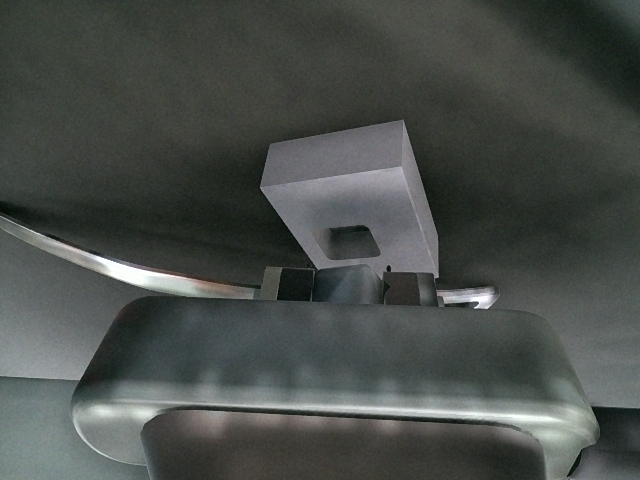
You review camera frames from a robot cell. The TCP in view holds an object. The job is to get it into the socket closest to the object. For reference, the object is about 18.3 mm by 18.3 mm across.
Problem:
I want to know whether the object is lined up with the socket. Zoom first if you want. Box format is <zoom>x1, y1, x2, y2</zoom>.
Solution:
<zoom>280, 180, 420, 320</zoom>
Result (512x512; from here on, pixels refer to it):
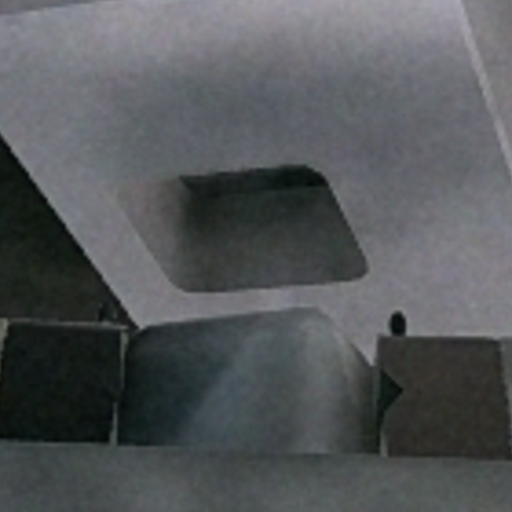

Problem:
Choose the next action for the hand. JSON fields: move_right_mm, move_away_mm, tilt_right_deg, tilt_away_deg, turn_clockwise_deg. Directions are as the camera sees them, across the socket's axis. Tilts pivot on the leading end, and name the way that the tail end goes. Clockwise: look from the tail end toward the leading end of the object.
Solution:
{"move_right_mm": -2.1, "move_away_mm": -0.2, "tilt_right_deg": -3, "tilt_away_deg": -4, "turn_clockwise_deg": 4}

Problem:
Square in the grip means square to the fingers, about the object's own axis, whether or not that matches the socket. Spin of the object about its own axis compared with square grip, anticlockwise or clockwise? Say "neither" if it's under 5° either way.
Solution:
Anticlockwise
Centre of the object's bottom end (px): (257, 344)
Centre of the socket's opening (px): (244, 233)
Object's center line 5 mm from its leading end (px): (255, 399)
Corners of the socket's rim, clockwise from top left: (105, 184), (318, 161), (375, 279), (178, 296)
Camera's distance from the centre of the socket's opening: 15.8 cm
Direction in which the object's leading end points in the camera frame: [0.06, -0.88, 0.47]
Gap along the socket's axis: 0.0108 m
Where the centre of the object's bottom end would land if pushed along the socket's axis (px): (267, 236)
